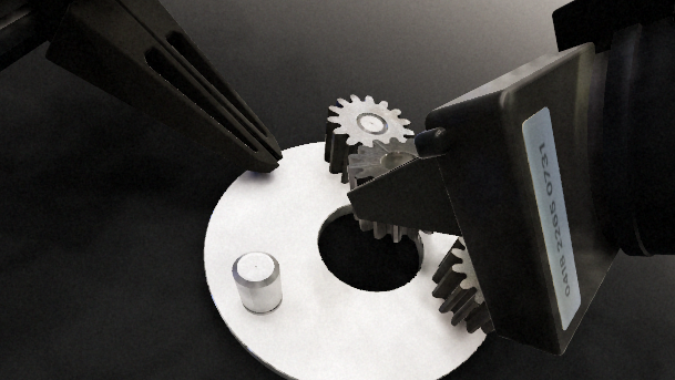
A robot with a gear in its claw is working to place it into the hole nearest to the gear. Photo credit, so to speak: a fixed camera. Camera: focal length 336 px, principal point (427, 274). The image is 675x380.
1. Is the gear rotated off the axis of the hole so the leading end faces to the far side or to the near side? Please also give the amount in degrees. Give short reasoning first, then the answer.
Leading end at (399, 212)
20 mm back along its center line: (399, 174)
If it were straight, that would be at (411, 182)
The difference has a component of 4.9 px to the far side
At about 1.65 px/mm, that's 4.9 / 1.65 = 3.0 mm
Its upper end leans asin(3.0 / 20) = 9° that way, so its leading end points to the near side
Final answer: 9° to the near side
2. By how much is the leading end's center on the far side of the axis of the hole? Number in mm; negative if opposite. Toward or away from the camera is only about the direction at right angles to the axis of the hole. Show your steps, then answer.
Leading end at (399, 212), hole at (373, 244)
Gap along the axis ≈ 12.7 mm
Pushed straight in, it lands at (393, 228)
Its miss has a component of 21.8 px to the far side
Scale that way ≈ 1.64 px/mm
Offset = 21.8 / 1.64 = 13.3 mm
Final answer: 13.3
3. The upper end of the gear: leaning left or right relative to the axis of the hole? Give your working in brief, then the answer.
Leading end at (399, 212)
20 mm back along its center line: (399, 174)
If it were straight, that would be at (411, 182)
The difference has a component of 14.0 px left
At about 2.4 px/mm, that's 14.0 / 2.4 = 5.8 mm
Its upper end leans asin(5.8 / 20) = 17° that way, so its leading end points right
Final answer: left
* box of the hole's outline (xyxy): [317, 202, 423, 291]
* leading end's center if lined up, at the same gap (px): (378, 228)
